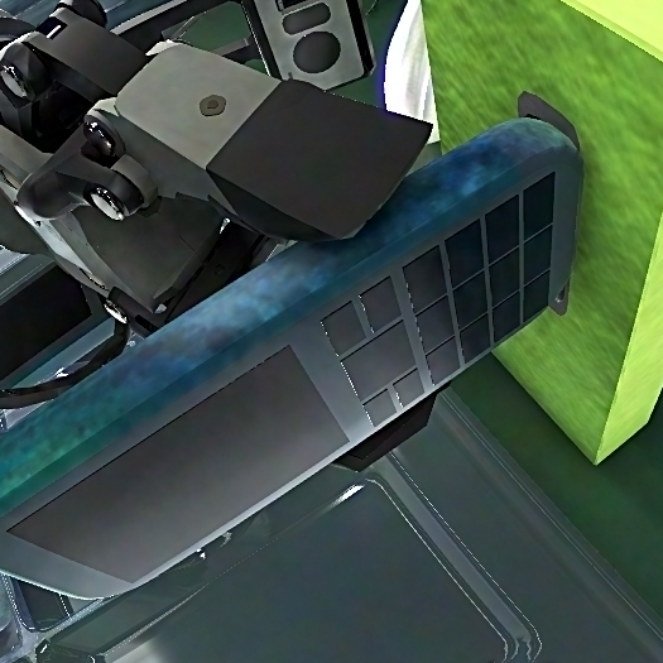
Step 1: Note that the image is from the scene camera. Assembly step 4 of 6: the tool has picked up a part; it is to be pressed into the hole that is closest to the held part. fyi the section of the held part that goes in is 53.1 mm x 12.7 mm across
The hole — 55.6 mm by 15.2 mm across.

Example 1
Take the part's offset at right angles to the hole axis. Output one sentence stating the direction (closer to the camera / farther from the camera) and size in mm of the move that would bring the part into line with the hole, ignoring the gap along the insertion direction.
Move it 13.0 mm farther from the camera.

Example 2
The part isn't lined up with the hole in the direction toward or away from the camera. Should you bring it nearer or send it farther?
Farther
